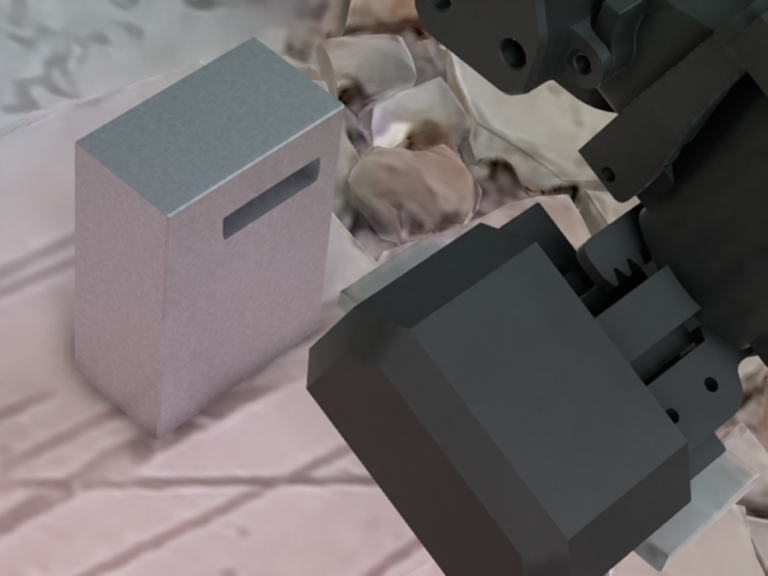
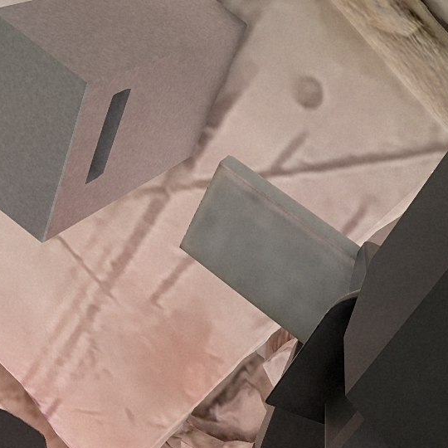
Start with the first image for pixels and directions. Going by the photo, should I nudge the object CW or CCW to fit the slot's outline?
Nudge it 3° CCW.
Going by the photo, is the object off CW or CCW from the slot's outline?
It's off 3° CW.
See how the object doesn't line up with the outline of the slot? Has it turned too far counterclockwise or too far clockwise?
clockwise
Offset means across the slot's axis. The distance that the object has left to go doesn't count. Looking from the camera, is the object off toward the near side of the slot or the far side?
Far side
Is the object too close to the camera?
No.
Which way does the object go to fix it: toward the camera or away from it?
Toward the camera, 1.6 mm.
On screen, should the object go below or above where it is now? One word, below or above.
below
